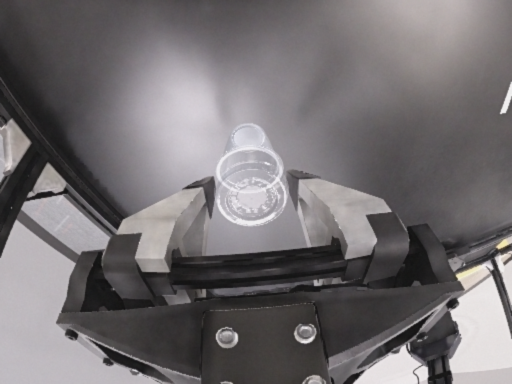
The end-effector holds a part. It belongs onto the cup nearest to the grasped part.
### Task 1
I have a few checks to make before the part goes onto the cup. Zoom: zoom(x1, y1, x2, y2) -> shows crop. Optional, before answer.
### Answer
zoom(180, 120, 320, 260)
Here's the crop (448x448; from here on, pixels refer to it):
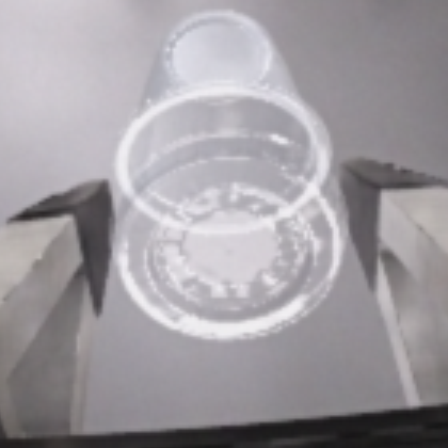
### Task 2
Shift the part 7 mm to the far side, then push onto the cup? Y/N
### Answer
No. That move goes the wrong way. Tilt the part's back end 15° to the far side, pivoting on its leading end. Move the part 7 mm to the near side. Then guide it straight on.
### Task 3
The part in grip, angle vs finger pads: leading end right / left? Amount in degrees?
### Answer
0°
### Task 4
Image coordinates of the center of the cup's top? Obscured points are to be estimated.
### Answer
[223, 167]
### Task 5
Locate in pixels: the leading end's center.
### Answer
[229, 234]
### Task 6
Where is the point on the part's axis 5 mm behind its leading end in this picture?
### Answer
[230, 250]
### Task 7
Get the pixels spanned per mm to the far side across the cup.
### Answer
3.5
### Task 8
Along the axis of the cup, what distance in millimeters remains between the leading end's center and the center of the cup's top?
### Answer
12 mm
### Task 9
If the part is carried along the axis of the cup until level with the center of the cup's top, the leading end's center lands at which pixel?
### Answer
[226, 191]
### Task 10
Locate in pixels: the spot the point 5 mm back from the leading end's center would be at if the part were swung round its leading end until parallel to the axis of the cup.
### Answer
[230, 254]
